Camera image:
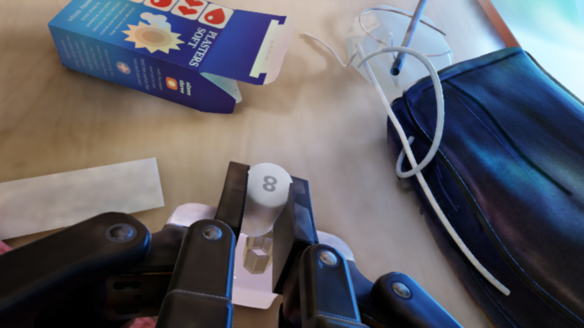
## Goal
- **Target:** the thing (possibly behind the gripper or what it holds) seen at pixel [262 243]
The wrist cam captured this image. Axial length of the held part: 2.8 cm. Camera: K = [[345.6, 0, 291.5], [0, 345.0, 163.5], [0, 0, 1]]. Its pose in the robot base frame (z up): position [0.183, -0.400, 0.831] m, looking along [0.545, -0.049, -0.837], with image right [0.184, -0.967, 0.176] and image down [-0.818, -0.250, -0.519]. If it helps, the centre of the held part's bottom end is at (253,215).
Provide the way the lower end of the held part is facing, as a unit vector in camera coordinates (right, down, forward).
[-0.29, 0.52, 0.81]
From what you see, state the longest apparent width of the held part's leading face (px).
44
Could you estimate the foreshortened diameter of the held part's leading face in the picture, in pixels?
40
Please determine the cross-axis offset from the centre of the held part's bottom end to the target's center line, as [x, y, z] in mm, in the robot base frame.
[-8.1, -6.1, 0.0]
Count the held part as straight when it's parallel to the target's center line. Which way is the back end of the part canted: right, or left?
It's canted right.
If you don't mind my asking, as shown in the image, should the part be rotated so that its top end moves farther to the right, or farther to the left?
Its top end should move 6.2° farther to the left.
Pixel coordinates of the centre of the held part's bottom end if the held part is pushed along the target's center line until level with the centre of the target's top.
(252,221)
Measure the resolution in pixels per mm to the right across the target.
2.5
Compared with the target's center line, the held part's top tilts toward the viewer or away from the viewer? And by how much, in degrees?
2.0° away
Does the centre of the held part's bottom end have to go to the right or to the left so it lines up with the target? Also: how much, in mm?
6.1 mm right
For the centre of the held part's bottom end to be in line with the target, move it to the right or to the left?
Right
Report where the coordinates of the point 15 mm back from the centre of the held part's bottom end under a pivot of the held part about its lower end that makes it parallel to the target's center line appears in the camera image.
(257,199)
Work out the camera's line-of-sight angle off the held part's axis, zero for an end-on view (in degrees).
25.7
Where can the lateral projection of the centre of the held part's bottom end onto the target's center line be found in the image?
(263,237)
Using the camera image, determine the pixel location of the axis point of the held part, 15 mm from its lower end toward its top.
(261,199)
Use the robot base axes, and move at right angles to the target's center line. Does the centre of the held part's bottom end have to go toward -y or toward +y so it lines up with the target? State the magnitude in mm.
6.1 mm -y
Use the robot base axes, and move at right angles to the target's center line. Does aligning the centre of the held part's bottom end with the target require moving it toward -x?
Yes
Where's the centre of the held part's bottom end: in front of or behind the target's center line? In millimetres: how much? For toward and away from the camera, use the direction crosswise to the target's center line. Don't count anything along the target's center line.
8.0 mm behind
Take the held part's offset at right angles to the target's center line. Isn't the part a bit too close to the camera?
No
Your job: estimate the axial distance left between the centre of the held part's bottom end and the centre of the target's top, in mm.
6.1
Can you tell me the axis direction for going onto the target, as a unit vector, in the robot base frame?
[0.00, 0.00, -1.00]
